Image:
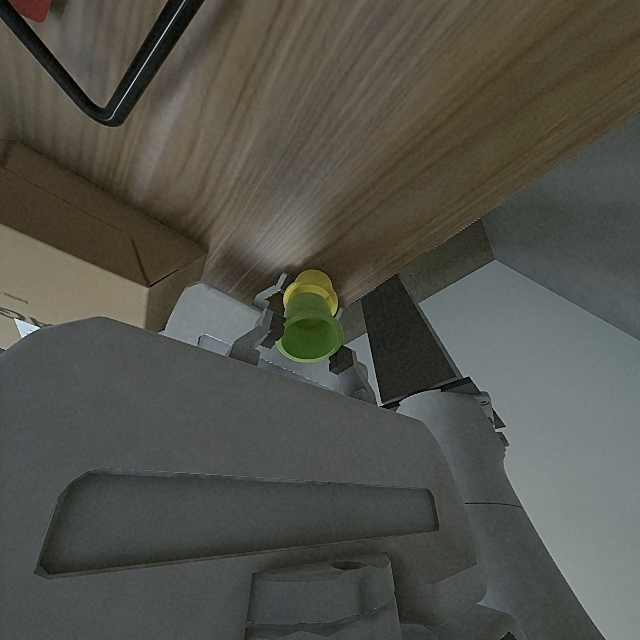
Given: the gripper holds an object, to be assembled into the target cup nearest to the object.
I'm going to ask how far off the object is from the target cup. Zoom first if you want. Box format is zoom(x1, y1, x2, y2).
zoom(260, 250, 370, 360)
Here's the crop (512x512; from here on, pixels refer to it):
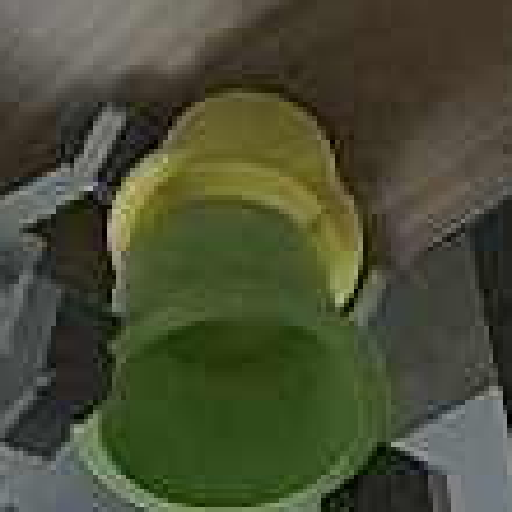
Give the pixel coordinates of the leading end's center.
(221, 285)
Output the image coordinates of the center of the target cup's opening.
(234, 254)
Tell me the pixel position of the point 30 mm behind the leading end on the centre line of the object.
(230, 391)
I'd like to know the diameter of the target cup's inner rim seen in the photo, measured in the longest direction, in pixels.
209 px
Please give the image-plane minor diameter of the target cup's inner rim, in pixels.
170 px
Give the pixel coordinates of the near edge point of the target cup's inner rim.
(250, 163)
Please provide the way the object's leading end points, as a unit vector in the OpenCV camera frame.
[-0.10, -0.61, 0.78]
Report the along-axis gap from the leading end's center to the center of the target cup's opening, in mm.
21.2 mm
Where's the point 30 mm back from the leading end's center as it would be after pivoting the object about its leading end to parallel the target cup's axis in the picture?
(202, 393)
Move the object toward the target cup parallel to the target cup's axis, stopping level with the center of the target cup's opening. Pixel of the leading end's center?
(231, 225)
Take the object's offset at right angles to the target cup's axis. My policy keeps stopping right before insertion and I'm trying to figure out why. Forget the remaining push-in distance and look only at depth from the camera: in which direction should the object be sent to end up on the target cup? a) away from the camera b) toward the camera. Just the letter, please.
a
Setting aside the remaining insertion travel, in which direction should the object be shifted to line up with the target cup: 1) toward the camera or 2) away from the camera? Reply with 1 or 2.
2
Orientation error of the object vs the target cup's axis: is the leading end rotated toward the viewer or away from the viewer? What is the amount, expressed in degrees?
away, 2°
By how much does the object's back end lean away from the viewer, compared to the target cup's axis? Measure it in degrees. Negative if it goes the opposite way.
-2
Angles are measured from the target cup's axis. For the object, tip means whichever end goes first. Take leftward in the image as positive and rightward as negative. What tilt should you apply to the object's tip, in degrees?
-9°
